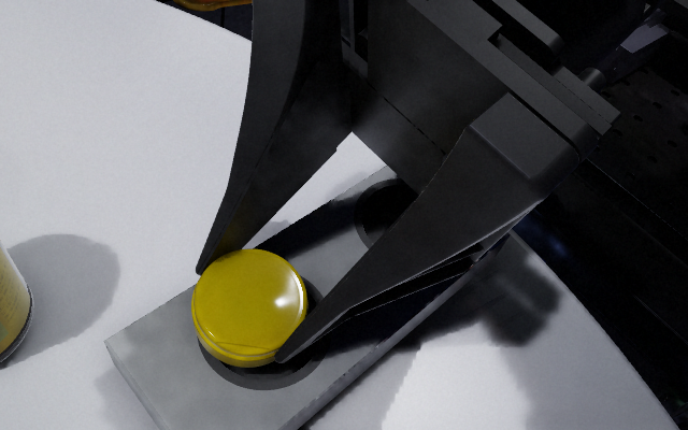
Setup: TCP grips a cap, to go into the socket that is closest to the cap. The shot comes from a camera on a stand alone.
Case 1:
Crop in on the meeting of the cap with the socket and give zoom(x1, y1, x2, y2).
zoom(150, 190, 390, 430)
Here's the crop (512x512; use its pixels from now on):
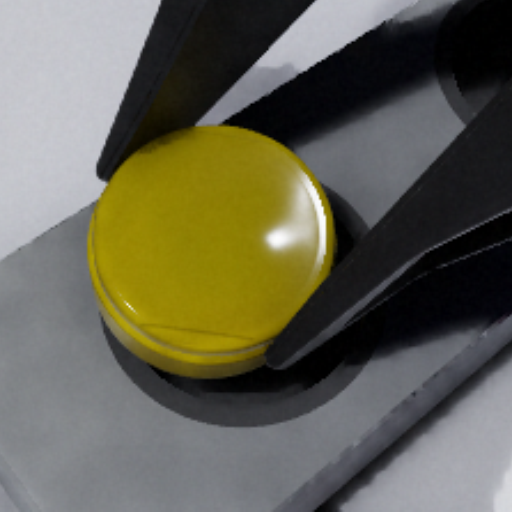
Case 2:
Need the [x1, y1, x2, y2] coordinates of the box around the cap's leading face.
[90, 157, 324, 378]
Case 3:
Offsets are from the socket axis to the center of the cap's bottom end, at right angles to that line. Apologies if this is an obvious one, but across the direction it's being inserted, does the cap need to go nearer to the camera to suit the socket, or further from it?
nearer
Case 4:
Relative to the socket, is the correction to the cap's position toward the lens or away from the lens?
Toward the lens
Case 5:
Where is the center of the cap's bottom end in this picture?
(210, 262)
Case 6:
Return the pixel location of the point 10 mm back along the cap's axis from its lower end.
(214, 242)
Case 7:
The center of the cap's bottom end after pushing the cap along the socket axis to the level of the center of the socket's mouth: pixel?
(209, 273)
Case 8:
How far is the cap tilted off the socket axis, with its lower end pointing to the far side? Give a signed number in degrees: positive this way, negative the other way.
7
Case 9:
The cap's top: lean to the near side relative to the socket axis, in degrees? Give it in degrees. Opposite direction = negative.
7
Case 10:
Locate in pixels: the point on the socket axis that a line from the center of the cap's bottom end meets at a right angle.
(247, 275)
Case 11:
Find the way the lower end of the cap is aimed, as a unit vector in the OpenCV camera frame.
[-0.22, 0.49, 0.85]
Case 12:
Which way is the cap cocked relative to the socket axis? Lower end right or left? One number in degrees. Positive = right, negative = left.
-4
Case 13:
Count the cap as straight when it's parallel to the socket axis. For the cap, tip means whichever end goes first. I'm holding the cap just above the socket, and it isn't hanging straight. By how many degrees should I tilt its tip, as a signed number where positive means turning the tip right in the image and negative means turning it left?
4°
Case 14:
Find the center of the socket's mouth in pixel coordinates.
(246, 285)
